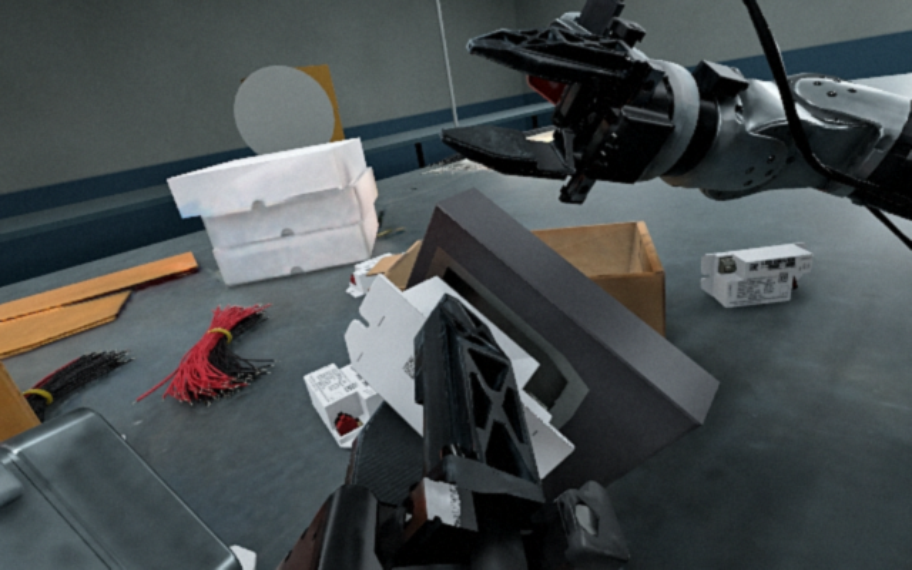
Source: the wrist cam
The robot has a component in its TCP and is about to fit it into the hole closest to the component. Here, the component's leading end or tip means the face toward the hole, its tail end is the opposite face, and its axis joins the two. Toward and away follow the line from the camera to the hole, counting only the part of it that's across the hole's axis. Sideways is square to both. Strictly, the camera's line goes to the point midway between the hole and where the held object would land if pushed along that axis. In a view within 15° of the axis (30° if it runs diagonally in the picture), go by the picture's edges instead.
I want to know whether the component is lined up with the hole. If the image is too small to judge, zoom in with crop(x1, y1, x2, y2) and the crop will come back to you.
crop(310, 170, 660, 520)
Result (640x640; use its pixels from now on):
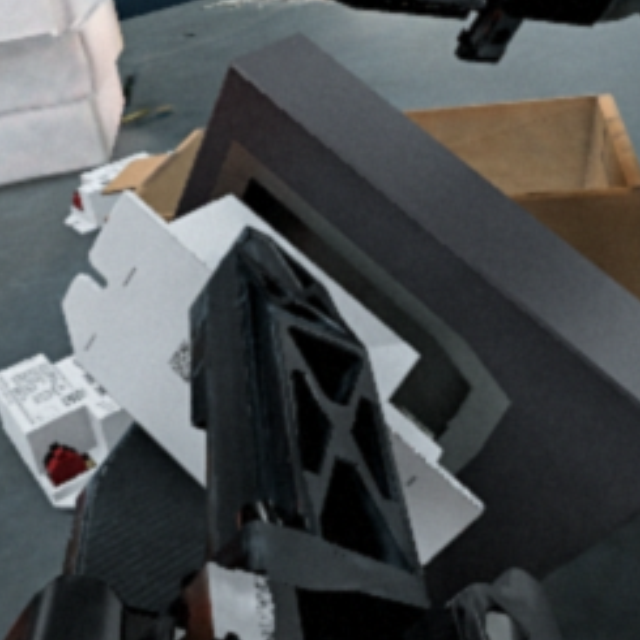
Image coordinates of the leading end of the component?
[297, 354]
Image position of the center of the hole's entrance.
[326, 331]
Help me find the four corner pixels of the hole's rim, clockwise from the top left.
[251, 175], [489, 386], [397, 480], [200, 290]
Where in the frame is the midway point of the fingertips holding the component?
[211, 321]
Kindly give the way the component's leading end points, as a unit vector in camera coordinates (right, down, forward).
[0.46, -0.25, 0.86]
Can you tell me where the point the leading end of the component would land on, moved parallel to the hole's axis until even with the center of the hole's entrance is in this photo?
[327, 329]
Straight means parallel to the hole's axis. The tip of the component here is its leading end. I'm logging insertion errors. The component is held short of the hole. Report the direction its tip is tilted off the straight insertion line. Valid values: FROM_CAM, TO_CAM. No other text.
FROM_CAM
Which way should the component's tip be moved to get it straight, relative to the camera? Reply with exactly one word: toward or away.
toward
